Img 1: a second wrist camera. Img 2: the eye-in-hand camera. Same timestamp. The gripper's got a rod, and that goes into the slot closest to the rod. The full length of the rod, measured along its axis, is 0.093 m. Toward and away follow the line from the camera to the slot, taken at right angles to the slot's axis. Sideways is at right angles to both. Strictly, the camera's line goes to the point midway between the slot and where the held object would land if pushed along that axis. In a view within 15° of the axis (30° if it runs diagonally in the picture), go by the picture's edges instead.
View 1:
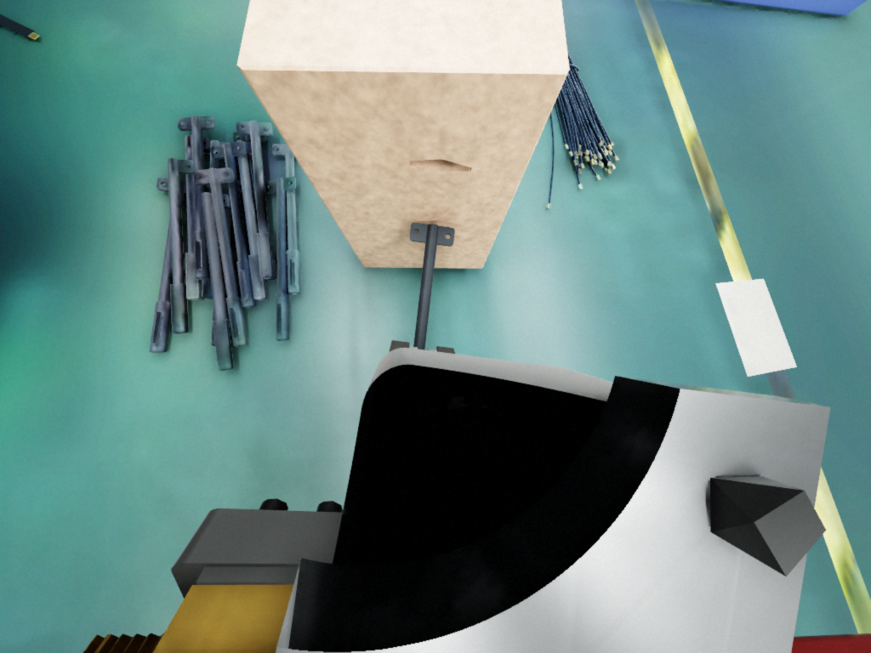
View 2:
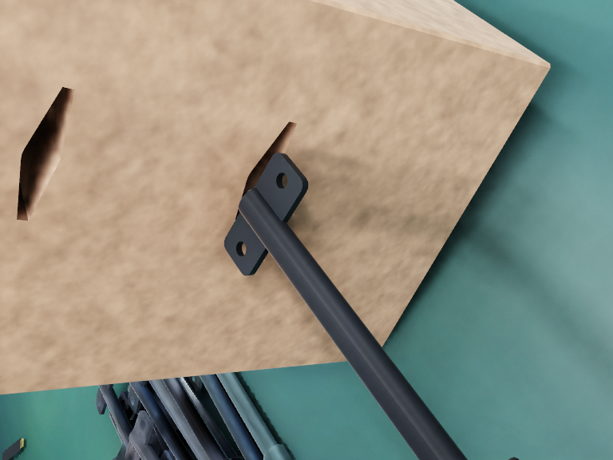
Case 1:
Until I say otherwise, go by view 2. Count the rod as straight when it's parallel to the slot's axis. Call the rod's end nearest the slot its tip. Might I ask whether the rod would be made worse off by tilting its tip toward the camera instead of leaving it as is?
Yes
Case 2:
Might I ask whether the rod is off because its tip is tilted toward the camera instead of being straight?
Yes
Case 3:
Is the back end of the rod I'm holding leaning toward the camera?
No.
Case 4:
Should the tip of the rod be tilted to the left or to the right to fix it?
The tip should be tilted to the right.
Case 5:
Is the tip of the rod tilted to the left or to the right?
The tip is tilted to the left.
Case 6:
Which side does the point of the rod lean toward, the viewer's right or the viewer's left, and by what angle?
The viewer's left, 4°
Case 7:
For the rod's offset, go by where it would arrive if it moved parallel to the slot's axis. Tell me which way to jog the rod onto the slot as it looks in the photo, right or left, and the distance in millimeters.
Right, 3 millimeters
